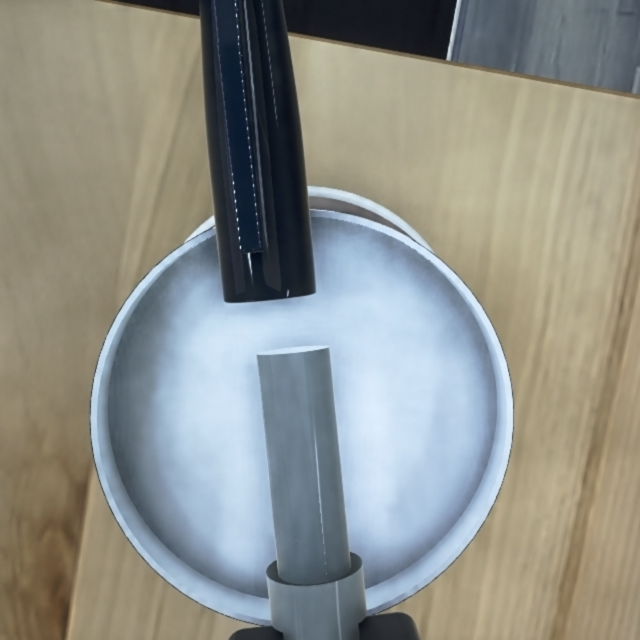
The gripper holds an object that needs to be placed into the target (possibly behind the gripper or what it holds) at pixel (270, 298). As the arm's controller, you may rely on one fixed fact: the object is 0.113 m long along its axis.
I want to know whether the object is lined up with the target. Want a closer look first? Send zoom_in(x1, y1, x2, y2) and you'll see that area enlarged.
zoom_in(60, 260, 440, 640)
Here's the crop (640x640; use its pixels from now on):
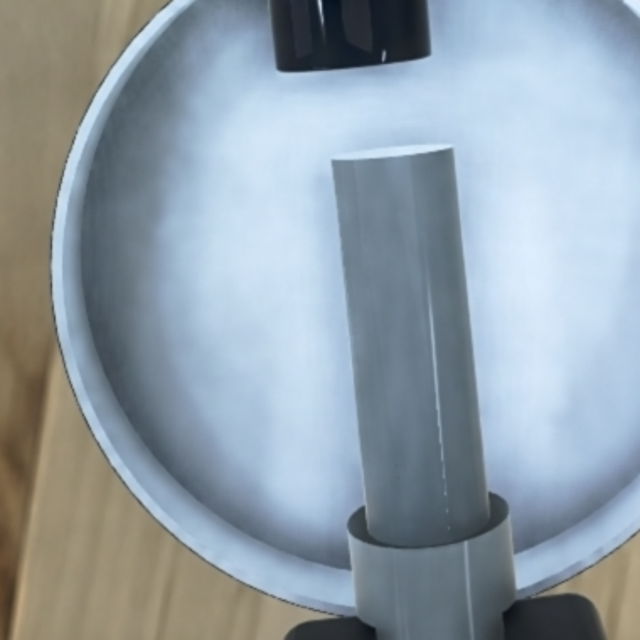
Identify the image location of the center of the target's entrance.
(354, 64)
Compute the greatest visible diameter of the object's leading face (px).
125
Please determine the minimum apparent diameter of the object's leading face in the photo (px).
9
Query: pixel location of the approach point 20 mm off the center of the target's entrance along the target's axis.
(379, 313)
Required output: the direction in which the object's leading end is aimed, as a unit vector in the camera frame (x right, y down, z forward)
[-0.10, -0.99, -0.04]
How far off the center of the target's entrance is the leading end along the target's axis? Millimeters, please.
6.1 mm
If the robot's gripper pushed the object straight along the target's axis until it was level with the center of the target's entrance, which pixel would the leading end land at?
(383, 67)
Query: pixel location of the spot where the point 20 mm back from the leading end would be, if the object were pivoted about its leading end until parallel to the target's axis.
(418, 422)
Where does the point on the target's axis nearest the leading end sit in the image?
(362, 141)
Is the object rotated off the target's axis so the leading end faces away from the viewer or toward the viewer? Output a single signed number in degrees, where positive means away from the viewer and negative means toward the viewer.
+2
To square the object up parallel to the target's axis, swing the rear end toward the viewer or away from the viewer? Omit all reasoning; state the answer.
away
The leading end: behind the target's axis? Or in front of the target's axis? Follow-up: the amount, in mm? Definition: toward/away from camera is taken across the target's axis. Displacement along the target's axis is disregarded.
Unclear from this view: probably between 13.0 mm in front and 1.0 mm behind. A closer look or another angle would help.
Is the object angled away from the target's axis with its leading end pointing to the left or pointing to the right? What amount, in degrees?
0 deg
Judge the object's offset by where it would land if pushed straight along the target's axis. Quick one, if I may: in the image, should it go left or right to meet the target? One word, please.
left
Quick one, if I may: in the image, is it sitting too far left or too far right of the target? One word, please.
right
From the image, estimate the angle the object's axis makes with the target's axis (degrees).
2
